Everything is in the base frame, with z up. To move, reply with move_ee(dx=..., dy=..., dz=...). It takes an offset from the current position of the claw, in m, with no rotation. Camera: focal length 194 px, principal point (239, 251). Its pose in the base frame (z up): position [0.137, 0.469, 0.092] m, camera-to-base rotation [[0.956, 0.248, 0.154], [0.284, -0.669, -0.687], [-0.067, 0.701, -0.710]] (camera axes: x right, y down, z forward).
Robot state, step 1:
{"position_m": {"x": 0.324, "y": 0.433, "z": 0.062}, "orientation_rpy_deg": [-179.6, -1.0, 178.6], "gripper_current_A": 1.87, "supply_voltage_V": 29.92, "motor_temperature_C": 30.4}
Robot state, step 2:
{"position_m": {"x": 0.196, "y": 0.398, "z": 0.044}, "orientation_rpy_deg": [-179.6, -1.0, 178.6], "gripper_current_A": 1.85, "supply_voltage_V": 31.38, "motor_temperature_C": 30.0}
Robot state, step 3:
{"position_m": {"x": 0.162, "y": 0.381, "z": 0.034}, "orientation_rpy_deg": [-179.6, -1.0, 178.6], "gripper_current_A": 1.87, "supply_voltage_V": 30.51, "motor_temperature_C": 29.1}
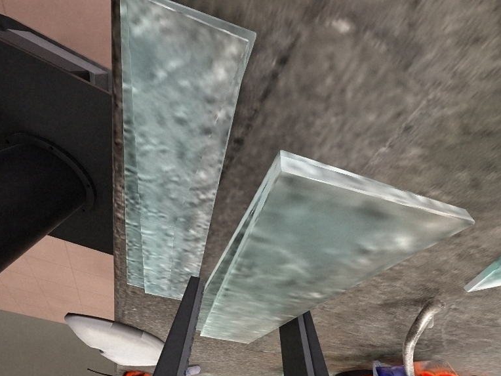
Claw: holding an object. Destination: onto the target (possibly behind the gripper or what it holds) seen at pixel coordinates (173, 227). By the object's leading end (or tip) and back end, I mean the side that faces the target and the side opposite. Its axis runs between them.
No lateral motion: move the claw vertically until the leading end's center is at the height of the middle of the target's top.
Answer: move_ee(dx=0.000, dy=0.000, dz=-0.028)

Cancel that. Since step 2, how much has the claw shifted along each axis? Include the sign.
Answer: {"x": -0.034, "y": -0.017, "z": -0.010}

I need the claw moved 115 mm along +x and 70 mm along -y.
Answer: move_ee(dx=0.115, dy=-0.070, dz=0.000)
